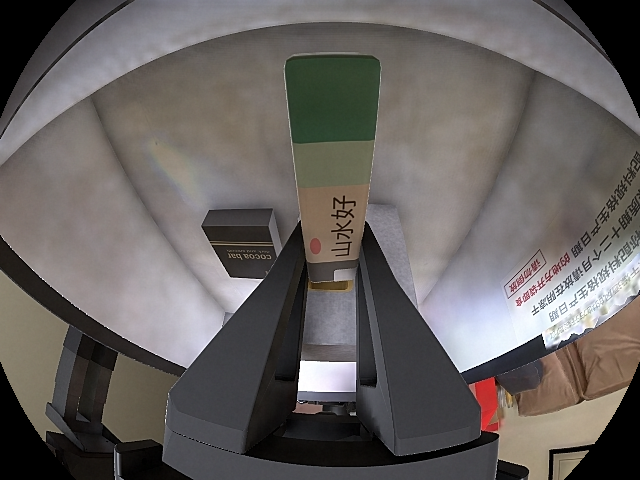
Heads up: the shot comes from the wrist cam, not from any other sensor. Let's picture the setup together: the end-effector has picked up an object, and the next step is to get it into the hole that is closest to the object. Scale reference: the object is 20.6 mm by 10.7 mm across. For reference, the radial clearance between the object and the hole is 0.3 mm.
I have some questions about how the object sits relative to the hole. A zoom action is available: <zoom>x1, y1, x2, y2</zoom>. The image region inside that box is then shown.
<zoom>210, 80, 490, 360</zoom>
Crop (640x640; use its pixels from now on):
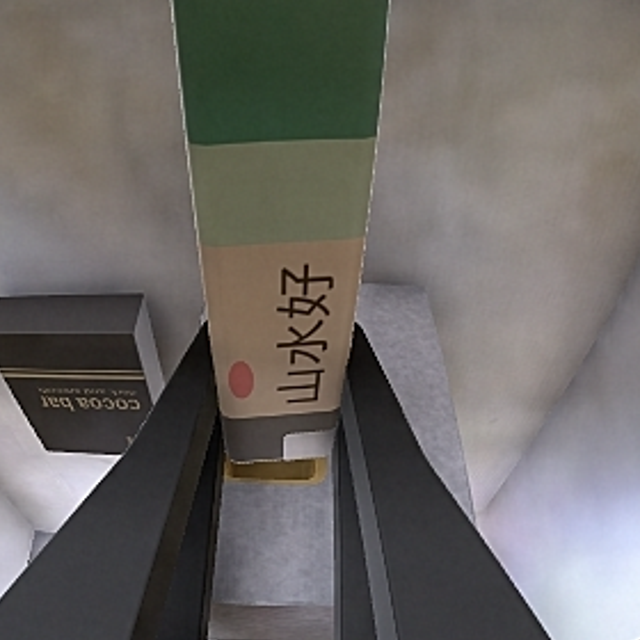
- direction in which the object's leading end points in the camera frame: [0.03, 0.65, 0.76]
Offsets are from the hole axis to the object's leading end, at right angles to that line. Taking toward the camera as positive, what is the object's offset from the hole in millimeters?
6.7 mm
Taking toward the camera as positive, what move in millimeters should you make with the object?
-6.7 mm
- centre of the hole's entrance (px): [270, 457]
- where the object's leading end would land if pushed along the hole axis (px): [278, 484]
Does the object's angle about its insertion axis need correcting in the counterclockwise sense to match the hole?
No.
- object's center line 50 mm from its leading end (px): [281, 220]
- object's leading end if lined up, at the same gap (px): [270, 414]
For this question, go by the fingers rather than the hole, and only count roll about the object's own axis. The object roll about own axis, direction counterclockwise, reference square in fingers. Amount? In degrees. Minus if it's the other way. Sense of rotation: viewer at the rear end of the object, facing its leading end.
8
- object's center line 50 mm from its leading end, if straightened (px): [283, 221]
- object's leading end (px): [279, 442]
